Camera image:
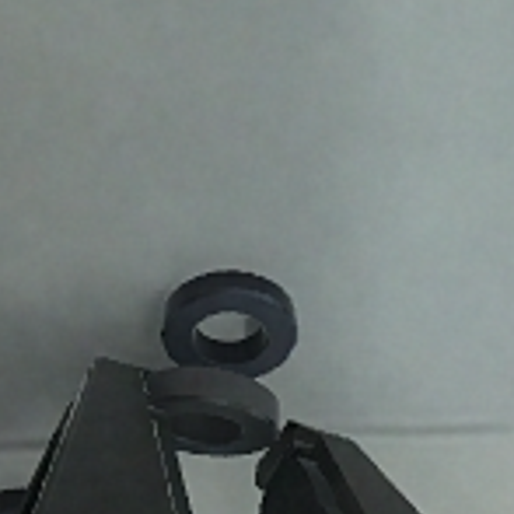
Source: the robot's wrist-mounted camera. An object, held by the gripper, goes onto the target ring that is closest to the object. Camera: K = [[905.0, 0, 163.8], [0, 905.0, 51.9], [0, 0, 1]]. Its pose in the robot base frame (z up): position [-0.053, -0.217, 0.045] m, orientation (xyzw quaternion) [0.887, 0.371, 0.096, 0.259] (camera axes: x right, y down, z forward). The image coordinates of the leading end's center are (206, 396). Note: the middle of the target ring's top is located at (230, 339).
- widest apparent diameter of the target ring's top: 137 px
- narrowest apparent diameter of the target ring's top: 93 px
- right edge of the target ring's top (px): (299, 338)
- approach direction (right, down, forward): [0.02, -0.53, 0.85]
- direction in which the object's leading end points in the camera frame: [0.12, -0.73, 0.67]
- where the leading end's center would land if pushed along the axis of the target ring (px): (205, 339)
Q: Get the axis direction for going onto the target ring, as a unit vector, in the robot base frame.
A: [0.00, 0.00, -1.00]
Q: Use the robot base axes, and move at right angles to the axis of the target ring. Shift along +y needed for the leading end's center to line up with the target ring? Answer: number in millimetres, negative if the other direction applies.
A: 1
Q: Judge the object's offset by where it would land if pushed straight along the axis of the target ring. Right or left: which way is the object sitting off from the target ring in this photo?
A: left
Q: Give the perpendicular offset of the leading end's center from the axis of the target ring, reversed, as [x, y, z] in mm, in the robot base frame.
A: [1.2, 1.2, 0.0]
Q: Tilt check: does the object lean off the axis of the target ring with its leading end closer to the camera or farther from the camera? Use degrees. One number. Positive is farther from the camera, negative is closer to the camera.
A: -15
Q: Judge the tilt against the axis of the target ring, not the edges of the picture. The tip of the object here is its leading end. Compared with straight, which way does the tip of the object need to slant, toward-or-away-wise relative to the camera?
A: Away from the camera
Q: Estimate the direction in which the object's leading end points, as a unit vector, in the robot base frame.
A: [-0.11, 0.25, -0.96]
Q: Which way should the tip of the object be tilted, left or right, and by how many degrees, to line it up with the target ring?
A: Left, 6 degrees
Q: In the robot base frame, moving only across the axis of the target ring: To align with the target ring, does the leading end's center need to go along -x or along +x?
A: +x
